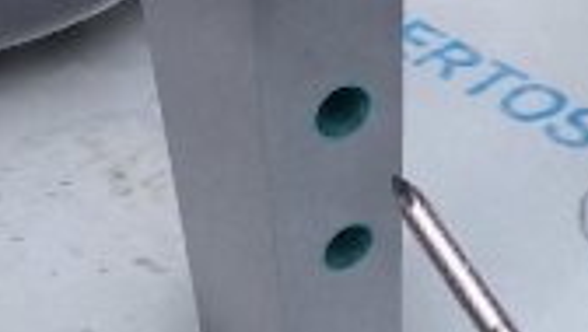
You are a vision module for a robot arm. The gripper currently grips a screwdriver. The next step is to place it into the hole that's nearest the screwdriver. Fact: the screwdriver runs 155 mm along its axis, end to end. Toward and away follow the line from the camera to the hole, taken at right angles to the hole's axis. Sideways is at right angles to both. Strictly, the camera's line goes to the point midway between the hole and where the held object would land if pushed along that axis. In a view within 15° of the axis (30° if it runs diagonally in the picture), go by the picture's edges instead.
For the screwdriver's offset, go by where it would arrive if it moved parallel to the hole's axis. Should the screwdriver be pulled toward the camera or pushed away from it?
pulled
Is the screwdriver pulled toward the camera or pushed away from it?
pushed
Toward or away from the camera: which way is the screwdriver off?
Away from the camera
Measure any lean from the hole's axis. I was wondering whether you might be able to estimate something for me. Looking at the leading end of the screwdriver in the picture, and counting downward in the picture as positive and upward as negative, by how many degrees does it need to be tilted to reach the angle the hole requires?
+10.5°
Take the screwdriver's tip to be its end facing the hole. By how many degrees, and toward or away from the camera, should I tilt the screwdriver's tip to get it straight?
8.2 degrees, away from the camera.
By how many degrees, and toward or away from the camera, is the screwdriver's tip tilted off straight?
8.2 degrees, toward the camera.
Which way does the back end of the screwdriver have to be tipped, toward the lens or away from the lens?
Toward the lens
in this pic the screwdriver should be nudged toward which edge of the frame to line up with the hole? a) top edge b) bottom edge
a
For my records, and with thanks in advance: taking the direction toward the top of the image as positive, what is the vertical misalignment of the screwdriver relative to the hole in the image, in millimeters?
-2 mm
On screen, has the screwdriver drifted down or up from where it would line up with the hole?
Down
